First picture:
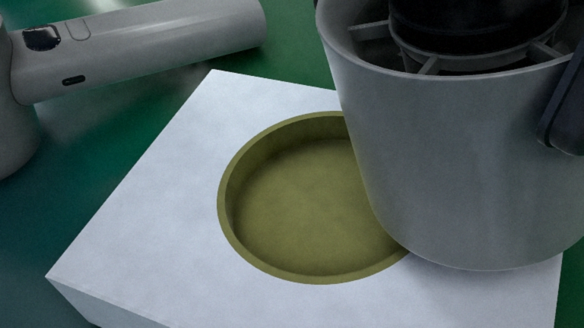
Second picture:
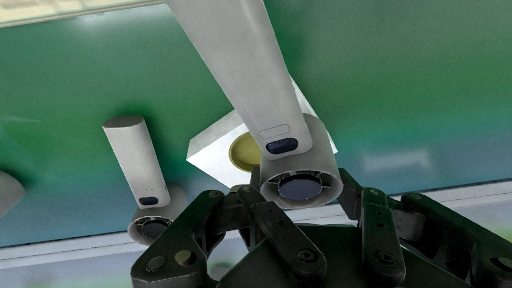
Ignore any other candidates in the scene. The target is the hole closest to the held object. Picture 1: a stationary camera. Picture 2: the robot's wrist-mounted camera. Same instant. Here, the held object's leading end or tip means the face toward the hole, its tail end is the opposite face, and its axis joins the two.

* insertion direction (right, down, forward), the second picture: [-0.08, -0.69, 0.72]
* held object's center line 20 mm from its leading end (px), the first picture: (476, 118)
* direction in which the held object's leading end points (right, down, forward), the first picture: [0.26, 0.68, 0.69]

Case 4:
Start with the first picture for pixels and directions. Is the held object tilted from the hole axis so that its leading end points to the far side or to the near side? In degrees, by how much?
1° to the near side

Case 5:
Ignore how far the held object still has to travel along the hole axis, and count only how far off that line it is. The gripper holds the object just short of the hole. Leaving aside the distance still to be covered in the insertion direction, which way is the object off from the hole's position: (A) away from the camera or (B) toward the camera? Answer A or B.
B

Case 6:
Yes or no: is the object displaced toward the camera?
Yes
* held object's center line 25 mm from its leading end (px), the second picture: (296, 159)
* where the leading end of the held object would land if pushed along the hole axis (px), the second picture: (291, 129)
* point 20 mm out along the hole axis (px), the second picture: (262, 169)
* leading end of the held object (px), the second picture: (293, 136)

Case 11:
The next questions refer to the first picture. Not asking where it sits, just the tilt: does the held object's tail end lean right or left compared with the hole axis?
left

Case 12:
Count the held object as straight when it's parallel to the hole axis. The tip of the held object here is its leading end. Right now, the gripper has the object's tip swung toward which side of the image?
Right
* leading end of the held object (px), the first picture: (477, 177)
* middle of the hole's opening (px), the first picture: (324, 185)
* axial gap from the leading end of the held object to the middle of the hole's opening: 8.9 mm
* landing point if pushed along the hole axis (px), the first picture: (473, 199)
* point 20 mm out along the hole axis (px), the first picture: (317, 135)
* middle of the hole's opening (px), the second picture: (260, 153)

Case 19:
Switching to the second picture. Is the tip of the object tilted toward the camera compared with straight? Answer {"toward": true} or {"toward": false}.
{"toward": true}

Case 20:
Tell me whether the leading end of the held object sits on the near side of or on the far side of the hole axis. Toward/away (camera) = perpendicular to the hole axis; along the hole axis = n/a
near side

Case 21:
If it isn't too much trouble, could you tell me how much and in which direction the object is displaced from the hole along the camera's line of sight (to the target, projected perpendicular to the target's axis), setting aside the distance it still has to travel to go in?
22.5 mm toward the camera
